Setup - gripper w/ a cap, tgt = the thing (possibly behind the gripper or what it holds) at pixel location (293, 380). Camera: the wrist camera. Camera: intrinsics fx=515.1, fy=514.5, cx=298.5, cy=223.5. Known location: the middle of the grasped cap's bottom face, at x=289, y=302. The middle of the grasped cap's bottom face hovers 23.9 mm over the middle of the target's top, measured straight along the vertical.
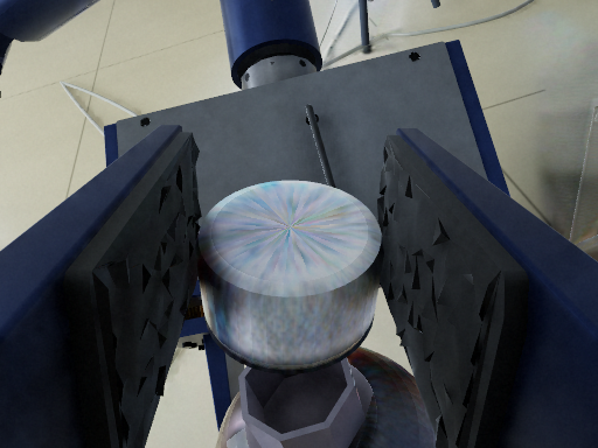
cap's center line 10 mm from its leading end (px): x=289, y=263
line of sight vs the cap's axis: 42.8 degrees
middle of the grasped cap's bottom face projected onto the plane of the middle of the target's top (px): x=315, y=369
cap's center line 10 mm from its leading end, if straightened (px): x=276, y=267
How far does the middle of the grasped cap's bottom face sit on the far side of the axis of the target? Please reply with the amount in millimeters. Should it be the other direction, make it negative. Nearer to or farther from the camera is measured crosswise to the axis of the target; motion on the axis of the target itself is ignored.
0.3
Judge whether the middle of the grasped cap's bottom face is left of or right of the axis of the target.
right
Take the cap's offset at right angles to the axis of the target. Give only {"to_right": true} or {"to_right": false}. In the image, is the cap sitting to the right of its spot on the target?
{"to_right": true}
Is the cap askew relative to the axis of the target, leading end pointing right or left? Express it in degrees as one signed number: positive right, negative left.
-14.1
